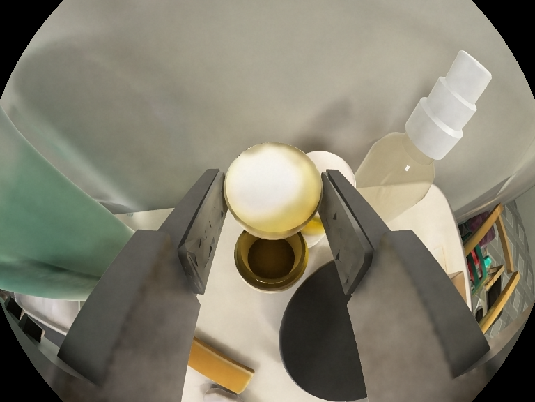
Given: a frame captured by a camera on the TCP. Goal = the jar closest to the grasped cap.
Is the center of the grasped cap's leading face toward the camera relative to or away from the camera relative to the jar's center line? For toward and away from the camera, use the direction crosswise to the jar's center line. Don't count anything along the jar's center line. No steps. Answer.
away
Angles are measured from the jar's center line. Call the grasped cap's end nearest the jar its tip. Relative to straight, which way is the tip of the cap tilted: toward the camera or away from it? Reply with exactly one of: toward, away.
away
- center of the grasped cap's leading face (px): (272, 197)
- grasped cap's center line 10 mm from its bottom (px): (273, 188)
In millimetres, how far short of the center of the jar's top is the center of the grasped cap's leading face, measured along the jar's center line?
Unclear from nearly end-on: probably 5 to 16 mm. A look from the side would help.
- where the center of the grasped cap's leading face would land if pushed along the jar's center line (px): (272, 206)
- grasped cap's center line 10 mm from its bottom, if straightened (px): (272, 183)
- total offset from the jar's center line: 17.5 mm
